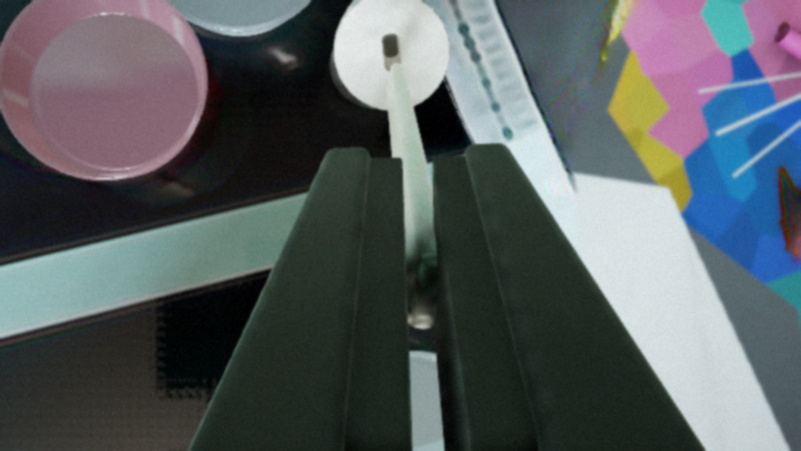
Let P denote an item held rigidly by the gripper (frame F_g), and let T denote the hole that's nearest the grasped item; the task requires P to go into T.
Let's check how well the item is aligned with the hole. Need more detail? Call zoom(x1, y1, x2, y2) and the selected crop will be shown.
zoom(320, 0, 450, 130)
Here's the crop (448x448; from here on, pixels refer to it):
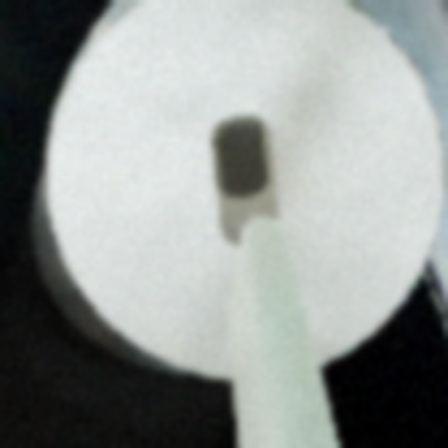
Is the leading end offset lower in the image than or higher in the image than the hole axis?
lower
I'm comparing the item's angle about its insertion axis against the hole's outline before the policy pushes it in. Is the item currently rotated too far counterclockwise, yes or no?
No.
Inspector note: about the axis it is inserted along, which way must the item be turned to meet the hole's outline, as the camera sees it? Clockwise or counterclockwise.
counterclockwise
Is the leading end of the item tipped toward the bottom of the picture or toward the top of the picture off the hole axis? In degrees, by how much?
1.2° up
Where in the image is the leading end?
(257, 279)
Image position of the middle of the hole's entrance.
(245, 181)
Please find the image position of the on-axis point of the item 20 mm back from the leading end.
(266, 339)
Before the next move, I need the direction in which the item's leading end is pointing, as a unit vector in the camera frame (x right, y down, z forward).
[-0.03, -0.35, 0.93]
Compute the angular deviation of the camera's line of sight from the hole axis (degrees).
6.8
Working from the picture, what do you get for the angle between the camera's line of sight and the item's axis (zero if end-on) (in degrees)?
10.1
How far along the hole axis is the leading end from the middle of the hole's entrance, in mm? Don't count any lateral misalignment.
Can't tell exactly from nearly end-on: about 21 to 42 mm. A look from the side would settle it.
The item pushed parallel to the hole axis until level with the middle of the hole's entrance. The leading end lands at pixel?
(248, 228)
